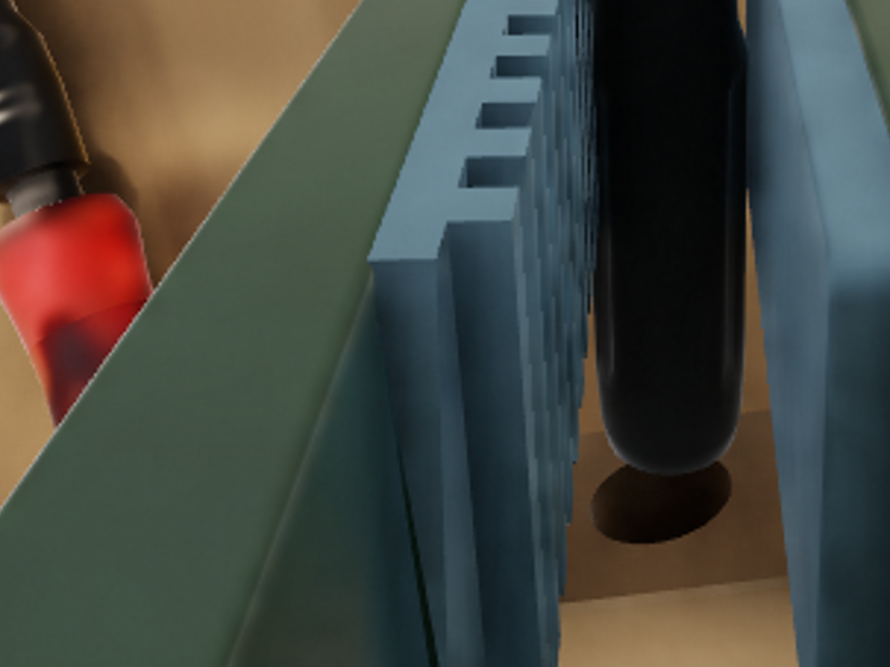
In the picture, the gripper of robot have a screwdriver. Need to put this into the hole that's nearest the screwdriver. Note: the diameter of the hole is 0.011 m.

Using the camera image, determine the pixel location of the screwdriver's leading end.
(671, 438)

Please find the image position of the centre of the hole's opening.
(660, 495)

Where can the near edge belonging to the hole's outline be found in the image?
(669, 540)

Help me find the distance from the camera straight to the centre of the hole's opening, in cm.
10.7 cm

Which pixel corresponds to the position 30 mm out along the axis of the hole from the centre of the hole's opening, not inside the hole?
(585, 128)

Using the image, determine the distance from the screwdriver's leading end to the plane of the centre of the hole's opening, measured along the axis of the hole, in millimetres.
7.3

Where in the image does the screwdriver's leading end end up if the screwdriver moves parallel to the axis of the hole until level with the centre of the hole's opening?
(689, 526)

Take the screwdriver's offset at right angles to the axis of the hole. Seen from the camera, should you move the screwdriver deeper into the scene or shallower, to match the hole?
Deeper

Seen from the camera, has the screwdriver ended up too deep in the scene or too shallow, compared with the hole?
Too shallow

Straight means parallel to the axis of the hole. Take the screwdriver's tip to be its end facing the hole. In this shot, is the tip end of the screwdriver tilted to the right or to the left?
It's tilted to the left.

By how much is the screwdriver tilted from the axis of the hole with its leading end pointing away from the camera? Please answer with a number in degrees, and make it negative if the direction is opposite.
10.4
